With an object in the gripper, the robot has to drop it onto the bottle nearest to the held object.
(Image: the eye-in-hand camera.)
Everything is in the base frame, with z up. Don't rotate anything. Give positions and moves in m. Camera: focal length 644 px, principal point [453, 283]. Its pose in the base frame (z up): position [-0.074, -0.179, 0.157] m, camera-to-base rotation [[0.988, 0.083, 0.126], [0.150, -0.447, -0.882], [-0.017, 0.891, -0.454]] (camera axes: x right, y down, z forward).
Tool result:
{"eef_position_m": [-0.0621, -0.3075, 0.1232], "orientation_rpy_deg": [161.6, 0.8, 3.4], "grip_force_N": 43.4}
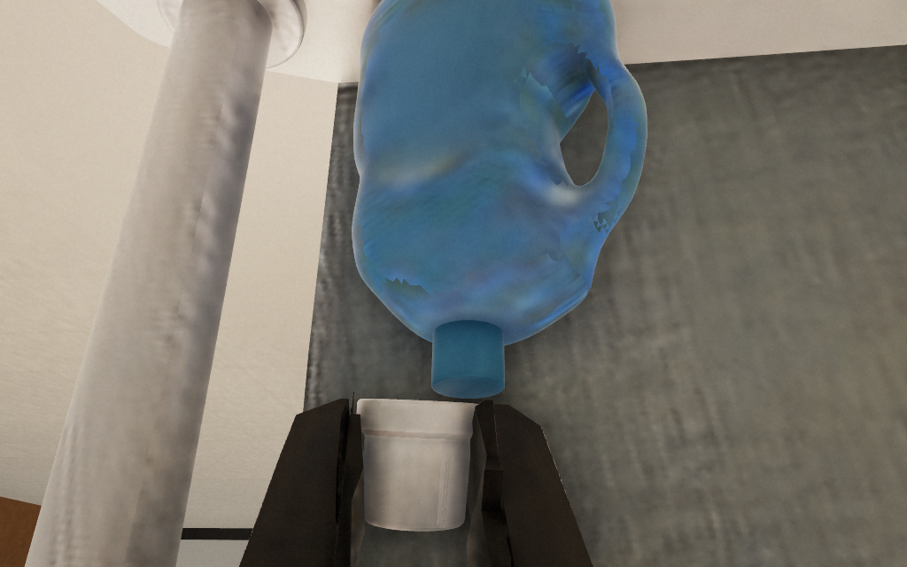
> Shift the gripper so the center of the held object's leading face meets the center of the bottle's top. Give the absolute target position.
[-0.0521, -0.3082, 0.1195]
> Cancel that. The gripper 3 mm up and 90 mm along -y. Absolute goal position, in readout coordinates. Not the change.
[-0.0621, -0.3975, 0.1262]
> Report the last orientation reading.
[161.6, 0.8, 3.4]
